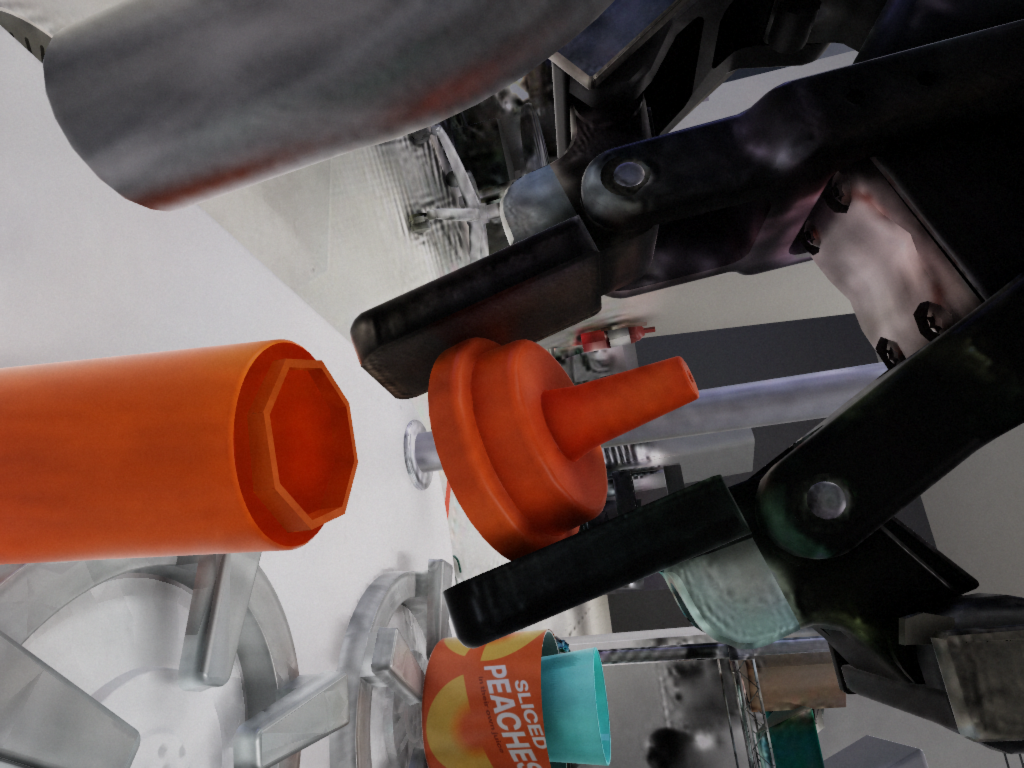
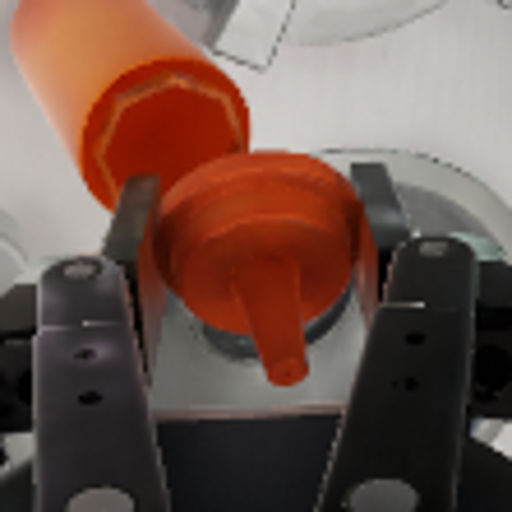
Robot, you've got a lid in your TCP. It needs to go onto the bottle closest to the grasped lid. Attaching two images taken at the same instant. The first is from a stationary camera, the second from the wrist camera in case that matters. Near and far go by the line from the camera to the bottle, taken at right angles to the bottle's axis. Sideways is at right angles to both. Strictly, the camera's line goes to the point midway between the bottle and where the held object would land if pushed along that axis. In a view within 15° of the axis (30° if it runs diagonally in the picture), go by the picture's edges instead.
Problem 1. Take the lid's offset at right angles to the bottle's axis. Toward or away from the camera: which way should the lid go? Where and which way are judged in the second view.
Toward the camera
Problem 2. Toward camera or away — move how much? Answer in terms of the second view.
3.9 mm toward the camera.
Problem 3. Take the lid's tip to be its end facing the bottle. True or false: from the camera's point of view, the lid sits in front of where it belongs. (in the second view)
False
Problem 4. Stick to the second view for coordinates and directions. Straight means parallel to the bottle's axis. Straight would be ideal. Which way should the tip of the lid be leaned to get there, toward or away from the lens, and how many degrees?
Away from the lens, 10°
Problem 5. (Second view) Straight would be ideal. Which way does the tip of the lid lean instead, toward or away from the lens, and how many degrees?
Toward the lens, 10°
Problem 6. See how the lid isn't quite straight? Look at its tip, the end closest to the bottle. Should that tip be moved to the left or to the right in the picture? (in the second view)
Left
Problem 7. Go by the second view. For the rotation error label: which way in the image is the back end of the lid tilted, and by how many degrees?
Left, 18°
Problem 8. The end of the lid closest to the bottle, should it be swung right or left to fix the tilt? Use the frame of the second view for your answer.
It should be swung left.
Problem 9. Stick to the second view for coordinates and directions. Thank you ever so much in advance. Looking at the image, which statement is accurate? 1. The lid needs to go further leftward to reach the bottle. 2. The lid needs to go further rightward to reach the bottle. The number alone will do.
1
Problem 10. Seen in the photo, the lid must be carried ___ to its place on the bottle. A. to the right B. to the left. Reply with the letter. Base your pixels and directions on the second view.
B
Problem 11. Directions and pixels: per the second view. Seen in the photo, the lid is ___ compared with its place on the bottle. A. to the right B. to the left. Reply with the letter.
A
